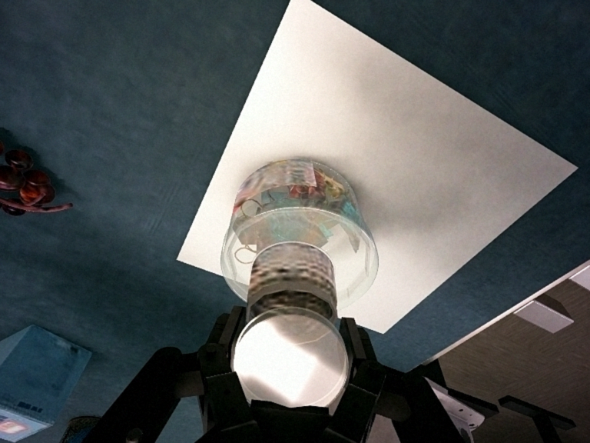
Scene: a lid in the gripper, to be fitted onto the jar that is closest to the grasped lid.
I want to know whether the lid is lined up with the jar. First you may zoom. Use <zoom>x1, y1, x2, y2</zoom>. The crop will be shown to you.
<zoom>210, 220, 420, 430</zoom>
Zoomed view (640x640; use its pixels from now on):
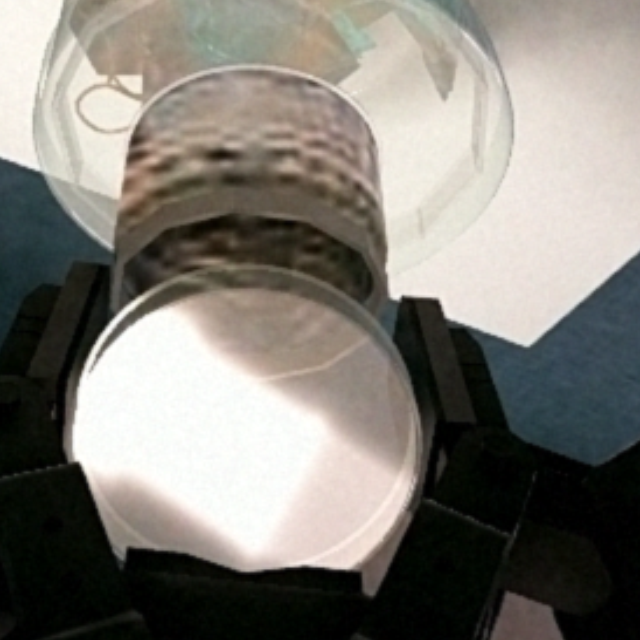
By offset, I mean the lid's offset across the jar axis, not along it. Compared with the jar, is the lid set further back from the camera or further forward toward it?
Further back
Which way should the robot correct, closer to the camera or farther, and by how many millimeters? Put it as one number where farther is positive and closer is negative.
-3 mm
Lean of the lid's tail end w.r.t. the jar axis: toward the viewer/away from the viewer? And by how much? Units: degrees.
Toward, 27 degrees
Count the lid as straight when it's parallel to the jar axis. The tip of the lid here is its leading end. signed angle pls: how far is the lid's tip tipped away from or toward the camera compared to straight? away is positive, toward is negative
+27°
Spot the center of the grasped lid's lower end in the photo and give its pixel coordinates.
(245, 423)
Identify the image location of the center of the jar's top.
(248, 301)
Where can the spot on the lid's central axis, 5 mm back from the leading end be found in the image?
(244, 441)
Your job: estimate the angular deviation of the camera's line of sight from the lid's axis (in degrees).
32 degrees
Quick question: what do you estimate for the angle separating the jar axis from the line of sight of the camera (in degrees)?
54 degrees
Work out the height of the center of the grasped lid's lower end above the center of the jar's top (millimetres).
23 mm
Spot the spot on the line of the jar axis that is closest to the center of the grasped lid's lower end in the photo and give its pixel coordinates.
(245, 415)
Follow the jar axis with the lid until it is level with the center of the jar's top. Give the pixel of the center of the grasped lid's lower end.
(248, 310)
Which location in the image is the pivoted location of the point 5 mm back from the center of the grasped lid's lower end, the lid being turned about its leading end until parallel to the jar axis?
(244, 451)
